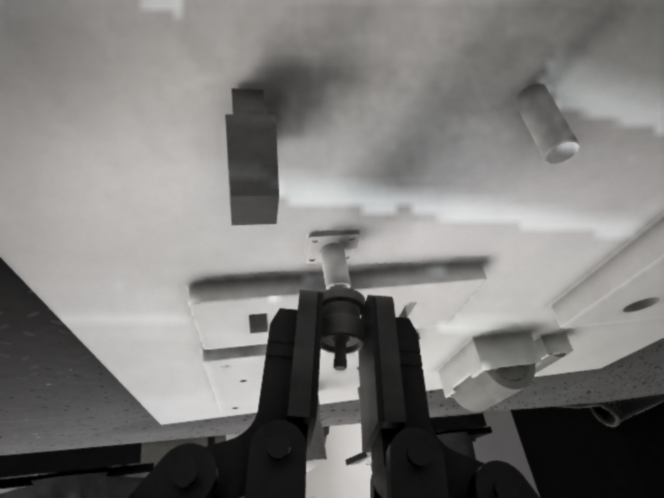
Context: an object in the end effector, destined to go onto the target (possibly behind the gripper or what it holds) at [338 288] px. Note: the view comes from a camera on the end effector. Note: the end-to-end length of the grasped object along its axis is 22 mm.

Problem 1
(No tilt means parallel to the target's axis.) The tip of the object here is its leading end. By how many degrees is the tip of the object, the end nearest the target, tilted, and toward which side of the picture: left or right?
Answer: 10° to the right
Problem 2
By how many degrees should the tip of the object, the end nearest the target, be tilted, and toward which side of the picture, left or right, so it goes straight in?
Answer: 10° to the left
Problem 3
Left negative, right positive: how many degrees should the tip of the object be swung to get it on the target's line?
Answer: -10°
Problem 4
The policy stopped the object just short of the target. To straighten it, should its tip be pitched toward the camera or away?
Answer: Its tip should be pitched toward the camera.
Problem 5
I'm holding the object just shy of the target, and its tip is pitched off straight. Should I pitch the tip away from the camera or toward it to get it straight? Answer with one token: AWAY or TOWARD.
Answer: TOWARD
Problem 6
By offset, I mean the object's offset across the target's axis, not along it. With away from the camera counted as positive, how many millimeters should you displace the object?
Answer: 7 mm
